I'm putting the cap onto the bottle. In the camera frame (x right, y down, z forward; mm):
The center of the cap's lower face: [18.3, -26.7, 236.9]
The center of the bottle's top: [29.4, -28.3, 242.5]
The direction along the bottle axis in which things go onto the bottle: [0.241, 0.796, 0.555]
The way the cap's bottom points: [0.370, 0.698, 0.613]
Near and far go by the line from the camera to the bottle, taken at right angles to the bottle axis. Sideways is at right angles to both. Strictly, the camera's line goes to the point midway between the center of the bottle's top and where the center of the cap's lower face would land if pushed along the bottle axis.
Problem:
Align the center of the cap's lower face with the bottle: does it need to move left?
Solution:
no
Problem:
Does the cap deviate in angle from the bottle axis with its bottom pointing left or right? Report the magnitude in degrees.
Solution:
right, 8°
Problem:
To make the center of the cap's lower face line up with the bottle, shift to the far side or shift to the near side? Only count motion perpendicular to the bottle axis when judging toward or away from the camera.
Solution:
far side
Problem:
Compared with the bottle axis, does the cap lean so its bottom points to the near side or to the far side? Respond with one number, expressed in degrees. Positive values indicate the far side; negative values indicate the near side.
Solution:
6
